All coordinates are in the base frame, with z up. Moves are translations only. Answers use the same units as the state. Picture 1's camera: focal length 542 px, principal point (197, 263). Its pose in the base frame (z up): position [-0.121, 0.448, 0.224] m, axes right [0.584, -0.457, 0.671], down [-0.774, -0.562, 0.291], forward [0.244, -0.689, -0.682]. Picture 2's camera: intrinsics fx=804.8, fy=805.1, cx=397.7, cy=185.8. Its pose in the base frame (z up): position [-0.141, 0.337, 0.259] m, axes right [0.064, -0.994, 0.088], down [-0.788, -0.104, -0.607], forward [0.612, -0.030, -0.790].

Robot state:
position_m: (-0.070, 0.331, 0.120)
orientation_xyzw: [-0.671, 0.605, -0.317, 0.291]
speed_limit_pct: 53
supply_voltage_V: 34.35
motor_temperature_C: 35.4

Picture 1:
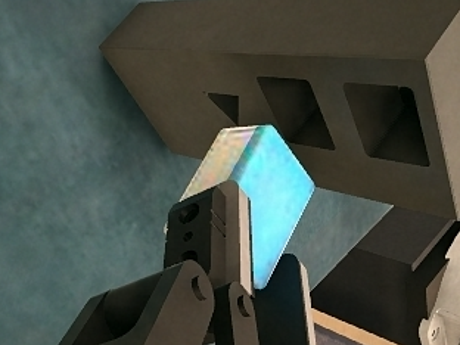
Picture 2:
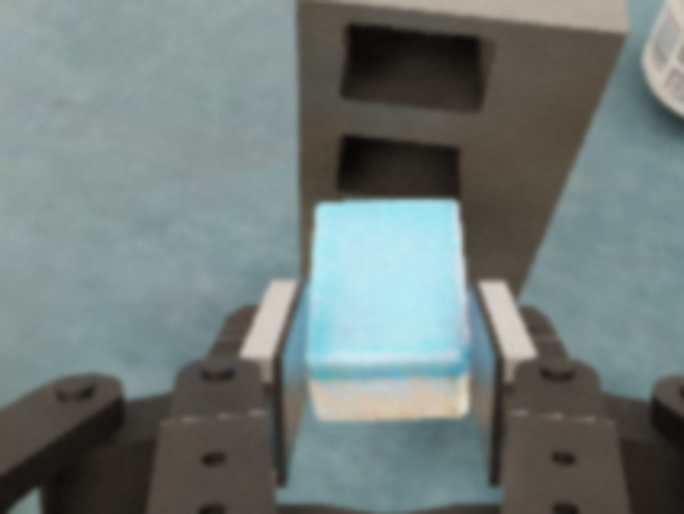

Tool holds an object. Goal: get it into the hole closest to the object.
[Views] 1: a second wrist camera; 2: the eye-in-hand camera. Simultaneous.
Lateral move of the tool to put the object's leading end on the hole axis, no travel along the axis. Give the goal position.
(-0.070, 0.329, 0.116)
